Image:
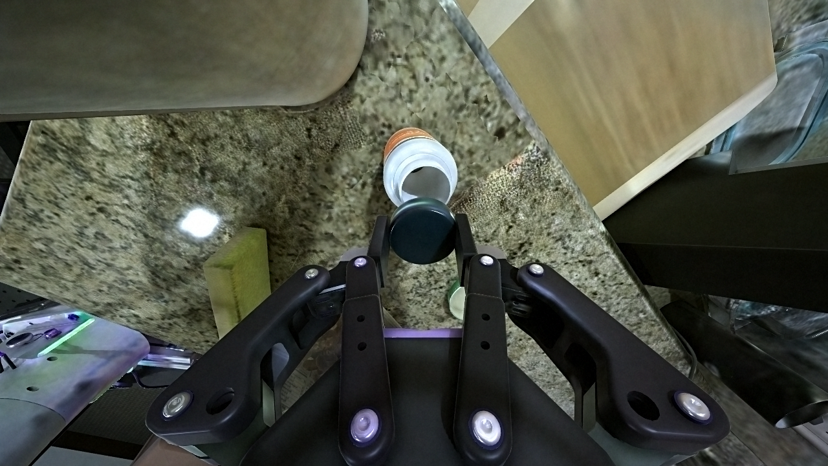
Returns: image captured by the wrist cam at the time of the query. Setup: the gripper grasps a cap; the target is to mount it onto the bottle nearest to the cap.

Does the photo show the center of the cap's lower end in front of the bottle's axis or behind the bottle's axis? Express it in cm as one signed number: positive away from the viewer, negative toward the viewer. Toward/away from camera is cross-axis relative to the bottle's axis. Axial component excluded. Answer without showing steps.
1.91
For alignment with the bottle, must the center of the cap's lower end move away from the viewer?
No
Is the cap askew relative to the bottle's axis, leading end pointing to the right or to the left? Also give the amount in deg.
Right, 7 degrees
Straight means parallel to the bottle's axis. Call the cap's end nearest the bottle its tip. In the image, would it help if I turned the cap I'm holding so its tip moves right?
No
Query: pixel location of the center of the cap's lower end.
(422, 226)
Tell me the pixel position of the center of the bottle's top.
(426, 191)
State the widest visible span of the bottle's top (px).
54 px
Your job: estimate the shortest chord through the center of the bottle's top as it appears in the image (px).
50 px
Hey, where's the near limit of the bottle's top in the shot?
(417, 165)
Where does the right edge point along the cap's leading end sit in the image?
(454, 217)
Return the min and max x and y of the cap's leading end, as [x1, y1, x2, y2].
[389, 196, 455, 252]
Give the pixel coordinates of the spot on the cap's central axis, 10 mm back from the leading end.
(423, 235)
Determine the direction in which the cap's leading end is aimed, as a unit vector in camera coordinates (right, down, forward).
[-0.01, -0.56, 0.83]
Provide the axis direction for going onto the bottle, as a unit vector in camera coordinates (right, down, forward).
[-0.10, -0.48, 0.87]
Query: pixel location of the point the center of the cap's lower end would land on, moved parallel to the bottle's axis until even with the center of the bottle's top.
(421, 222)
